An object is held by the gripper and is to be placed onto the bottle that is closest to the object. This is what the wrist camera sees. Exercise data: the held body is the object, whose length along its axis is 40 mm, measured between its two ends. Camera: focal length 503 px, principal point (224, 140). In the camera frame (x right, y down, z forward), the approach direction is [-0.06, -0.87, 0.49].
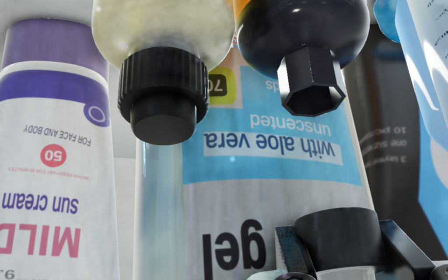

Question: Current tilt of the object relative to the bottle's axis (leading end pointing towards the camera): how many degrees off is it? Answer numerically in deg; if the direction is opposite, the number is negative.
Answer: 6
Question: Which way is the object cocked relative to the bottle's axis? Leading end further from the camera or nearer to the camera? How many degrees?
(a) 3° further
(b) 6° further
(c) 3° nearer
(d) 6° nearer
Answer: d
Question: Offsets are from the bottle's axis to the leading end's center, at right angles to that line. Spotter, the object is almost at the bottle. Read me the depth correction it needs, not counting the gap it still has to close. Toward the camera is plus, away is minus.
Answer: +13.1 mm
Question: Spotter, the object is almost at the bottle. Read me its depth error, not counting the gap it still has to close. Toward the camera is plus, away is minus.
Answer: -13.1 mm
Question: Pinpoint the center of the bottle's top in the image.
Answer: (313, 100)
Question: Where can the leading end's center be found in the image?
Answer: (334, 218)
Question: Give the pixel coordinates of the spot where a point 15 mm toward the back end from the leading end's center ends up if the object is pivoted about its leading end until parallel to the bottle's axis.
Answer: (342, 265)
